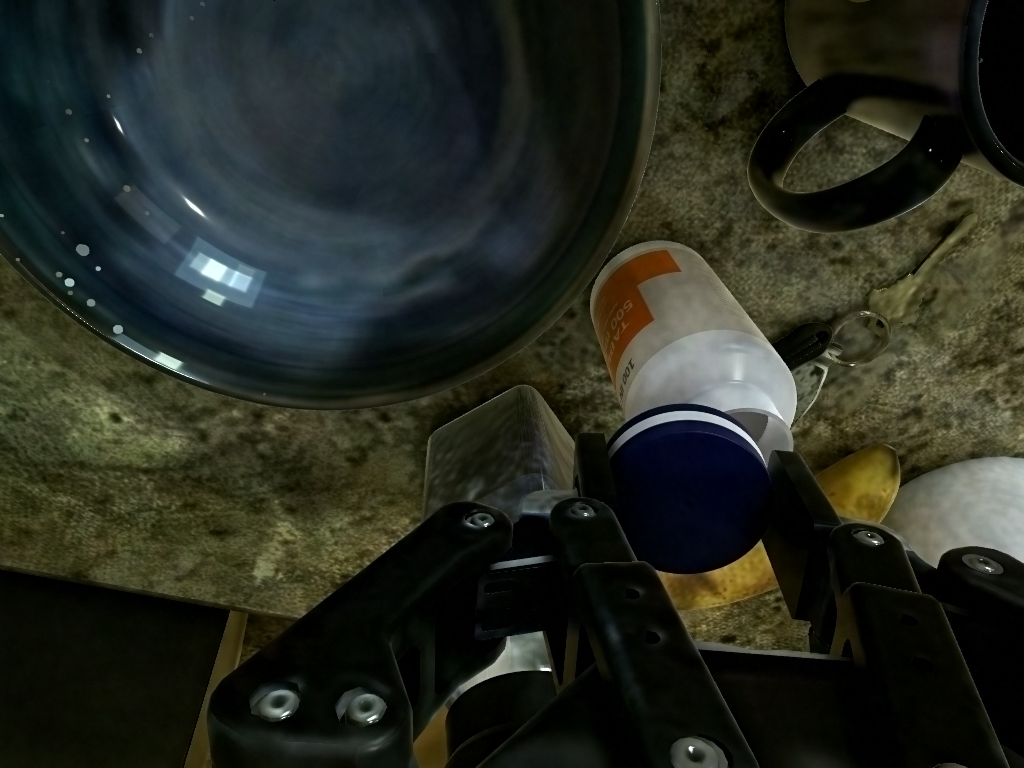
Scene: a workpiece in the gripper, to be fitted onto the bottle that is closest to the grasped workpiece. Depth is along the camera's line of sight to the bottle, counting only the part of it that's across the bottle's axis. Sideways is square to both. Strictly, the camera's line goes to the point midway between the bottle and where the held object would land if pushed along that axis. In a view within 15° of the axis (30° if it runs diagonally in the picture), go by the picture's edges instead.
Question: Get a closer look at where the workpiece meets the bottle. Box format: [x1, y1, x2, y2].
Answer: [450, 240, 890, 680]
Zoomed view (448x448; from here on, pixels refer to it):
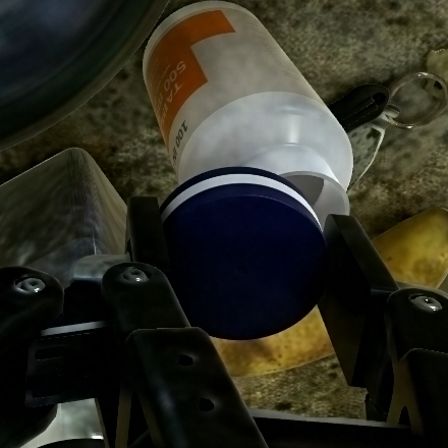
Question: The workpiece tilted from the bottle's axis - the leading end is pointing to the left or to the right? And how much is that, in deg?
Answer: Right, 4°
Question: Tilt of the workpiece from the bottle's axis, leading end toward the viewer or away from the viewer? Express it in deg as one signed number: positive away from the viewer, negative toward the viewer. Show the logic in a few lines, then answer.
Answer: Leading end at (233, 240)
10 mm back along its center line: (238, 263)
If it were straight, that would be at (244, 268)
The difference has a component of 6.3 px toward the viewer
At about 3.24 px/mm, that's 6.3 / 3.24 = 1.9 mm
Its back end leans asin(1.9 / 10) = 11° that way, so its leading end points away from the viewer
=> 11
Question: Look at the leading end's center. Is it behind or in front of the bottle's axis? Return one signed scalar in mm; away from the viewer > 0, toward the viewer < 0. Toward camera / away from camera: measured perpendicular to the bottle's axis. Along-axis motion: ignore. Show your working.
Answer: Leading end at (233, 240), bottle at (290, 220)
Gap along the axis ≈ 15.7 mm
Pushed straight on, it lands at (218, 202)
Its miss has a component of 44.4 px toward the viewer
Scale that way ≈ 2.92 px/mm
Offset = 44.4 / 2.92 = 15.2 mm
=> -15.2
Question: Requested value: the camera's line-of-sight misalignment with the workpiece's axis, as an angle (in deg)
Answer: 32°
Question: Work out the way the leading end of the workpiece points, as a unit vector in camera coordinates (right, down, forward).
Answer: [0.10, -0.40, 0.91]
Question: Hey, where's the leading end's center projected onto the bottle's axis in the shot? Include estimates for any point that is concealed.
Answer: (311, 258)
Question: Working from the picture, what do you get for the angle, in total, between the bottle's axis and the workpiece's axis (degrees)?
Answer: 12°
